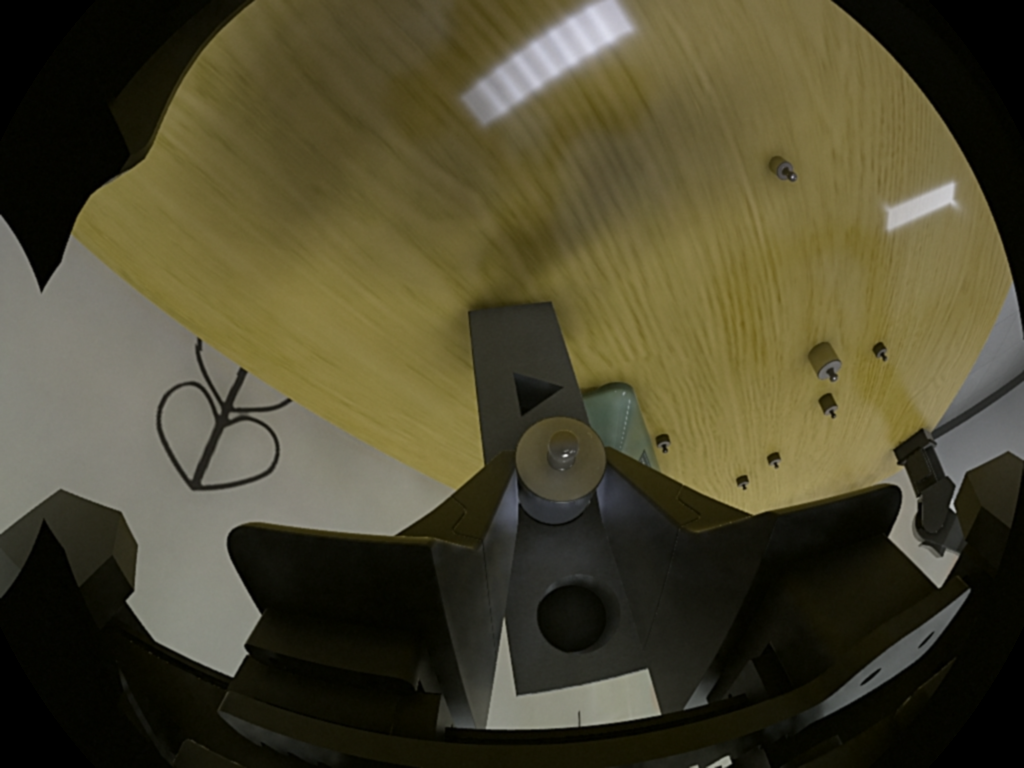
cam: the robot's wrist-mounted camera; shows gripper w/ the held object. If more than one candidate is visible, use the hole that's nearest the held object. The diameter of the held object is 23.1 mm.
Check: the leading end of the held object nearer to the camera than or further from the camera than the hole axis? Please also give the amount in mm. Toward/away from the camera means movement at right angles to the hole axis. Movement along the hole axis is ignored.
Nearer, 2.2 mm
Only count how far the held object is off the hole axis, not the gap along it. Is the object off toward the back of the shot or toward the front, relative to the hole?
Toward the front
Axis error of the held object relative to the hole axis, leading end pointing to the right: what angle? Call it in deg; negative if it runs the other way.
-1
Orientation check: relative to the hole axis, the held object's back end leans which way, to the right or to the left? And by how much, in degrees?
Right, 1°
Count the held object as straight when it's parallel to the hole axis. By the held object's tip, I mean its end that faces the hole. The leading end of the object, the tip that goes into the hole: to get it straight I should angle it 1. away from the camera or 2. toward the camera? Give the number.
2
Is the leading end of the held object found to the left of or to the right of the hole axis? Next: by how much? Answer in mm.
Left, 0.1 mm
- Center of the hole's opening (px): (553, 490)
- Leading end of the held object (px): (554, 487)
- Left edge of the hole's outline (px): (516, 484)
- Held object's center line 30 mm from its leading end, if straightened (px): (561, 440)
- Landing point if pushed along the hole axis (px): (552, 496)
